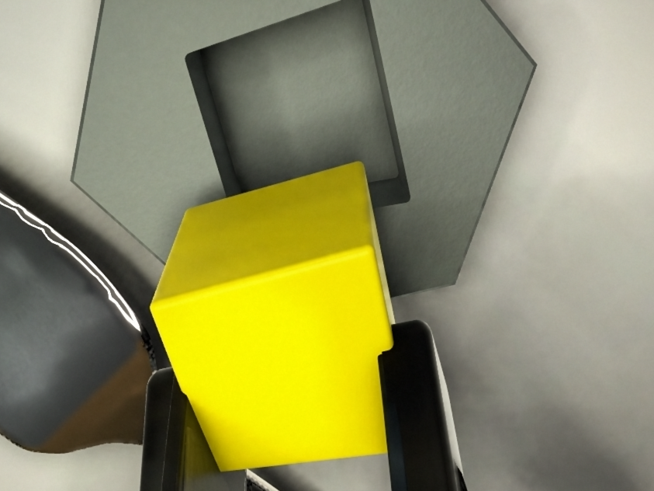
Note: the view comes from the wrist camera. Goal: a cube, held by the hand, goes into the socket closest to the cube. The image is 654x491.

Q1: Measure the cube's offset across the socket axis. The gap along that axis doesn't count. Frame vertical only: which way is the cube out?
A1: Toward the bottom

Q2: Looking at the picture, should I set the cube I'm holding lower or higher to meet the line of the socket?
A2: higher

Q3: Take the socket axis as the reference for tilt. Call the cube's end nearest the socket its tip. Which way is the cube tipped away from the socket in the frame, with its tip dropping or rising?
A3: rising

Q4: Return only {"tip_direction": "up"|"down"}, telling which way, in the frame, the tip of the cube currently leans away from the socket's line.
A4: {"tip_direction": "up"}

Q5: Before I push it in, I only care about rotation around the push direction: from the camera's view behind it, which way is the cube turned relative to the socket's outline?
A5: Clockwise

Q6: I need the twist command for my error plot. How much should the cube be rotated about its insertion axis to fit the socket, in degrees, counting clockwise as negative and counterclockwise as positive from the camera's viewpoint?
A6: 1.6°

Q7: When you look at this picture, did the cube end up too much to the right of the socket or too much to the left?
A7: left

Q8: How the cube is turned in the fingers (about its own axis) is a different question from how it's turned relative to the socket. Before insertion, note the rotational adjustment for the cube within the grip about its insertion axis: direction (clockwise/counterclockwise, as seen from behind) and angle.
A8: Counterclockwise, 2.6°

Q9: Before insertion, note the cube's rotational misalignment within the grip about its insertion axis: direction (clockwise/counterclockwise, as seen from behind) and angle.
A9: Clockwise, 2.6°

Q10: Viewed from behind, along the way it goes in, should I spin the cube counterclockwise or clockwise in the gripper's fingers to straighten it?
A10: counterclockwise
